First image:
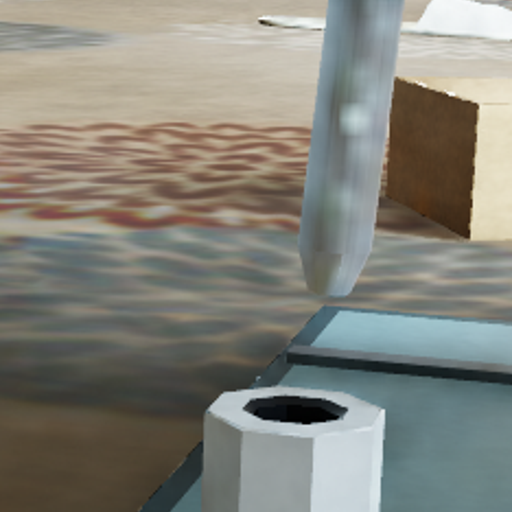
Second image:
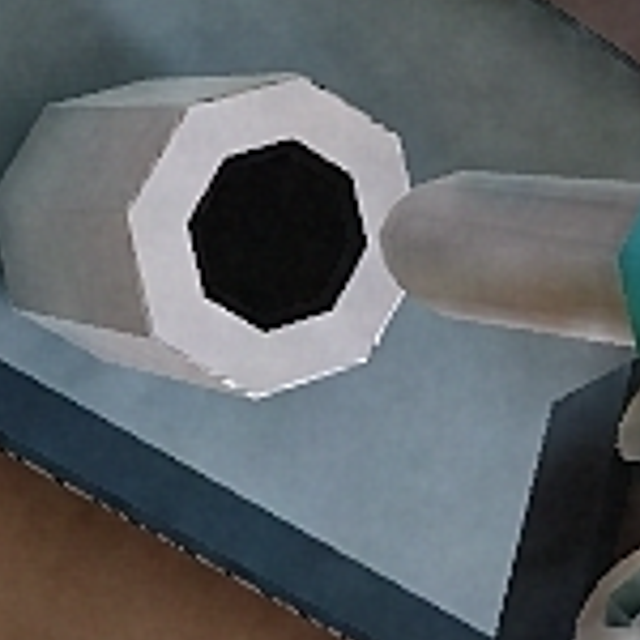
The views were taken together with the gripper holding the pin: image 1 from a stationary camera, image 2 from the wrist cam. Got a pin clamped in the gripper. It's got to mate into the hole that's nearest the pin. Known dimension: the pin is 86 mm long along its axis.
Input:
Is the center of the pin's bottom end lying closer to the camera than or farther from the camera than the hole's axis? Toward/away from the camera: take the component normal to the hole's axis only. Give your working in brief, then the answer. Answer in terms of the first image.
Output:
The first image: leading end at (328, 292), hole at (295, 409)
The second image: leading end at (411, 238), hole at (279, 234)
Let g be the gap along the axis, d the offset away from the first image's camera, and s the offset to the right in the first image
s ≈ 3.5 mm
In the first image it looks 15.1 mm out along the axis: 0.96 g + 0.27 d = 15.1
In the second image it looks -0.6 mm across the axis (down is positive): -0.97 d + 0.24 s = -0.6
Solving: g = 15.3 mm, d = 1.5 mm
Answer: farther
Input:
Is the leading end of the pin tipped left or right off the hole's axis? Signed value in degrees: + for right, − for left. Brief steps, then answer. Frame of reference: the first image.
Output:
Leading end at (328, 292)
30 mm back along its center line: (358, 59)
If it were straight, that would be at (340, 58)
The difference has a component of 18.5 px right
At about 8.02 px/mm, that's 18.5 / 8.02 = 2.3 mm
Its rear end leans asin(2.3 / 30) = 4° that way, so its leading end points left
Answer: -4
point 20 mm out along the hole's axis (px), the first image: (302, 258)
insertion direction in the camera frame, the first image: [-0.03, 0.98, 0.21]
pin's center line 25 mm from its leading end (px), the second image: (603, 260)
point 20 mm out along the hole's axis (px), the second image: (386, 245)
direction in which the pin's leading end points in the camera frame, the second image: [-0.55, 0.07, 0.83]
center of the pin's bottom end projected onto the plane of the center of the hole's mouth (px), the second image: (328, 230)
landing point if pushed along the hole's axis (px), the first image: (322, 407)
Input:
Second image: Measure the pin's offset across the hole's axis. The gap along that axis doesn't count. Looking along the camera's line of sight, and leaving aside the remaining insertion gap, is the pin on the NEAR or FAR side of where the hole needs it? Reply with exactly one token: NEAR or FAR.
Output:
FAR
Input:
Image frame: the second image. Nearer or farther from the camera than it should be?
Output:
farther
